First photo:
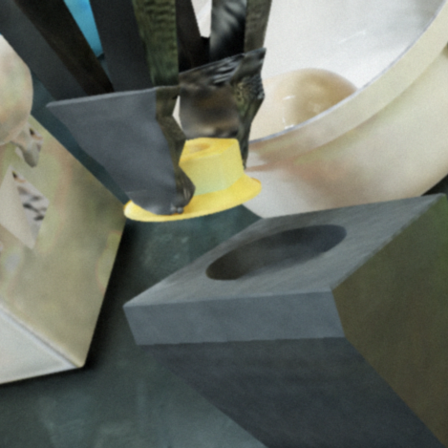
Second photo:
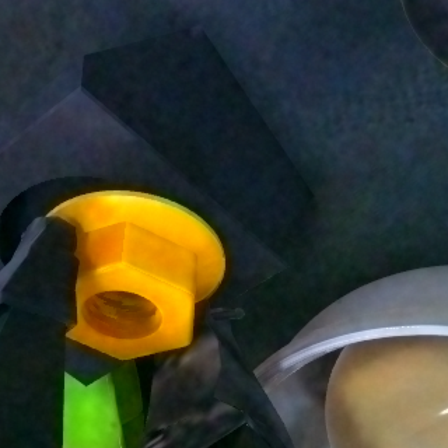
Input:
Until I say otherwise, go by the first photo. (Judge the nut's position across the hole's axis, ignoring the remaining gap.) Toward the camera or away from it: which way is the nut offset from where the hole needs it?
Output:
Away
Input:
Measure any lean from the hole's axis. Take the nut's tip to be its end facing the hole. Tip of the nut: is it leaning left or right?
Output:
Left.
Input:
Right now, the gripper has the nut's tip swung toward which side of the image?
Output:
Left
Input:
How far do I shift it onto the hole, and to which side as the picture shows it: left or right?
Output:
16 mm to the right
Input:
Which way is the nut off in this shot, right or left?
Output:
It's off to the left.
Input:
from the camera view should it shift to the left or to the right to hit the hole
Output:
to the right
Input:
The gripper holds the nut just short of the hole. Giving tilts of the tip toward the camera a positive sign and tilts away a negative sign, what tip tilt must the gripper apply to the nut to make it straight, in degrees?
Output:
+4.2°
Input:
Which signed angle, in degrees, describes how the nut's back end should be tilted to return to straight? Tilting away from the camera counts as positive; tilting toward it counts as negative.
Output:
+4.2°
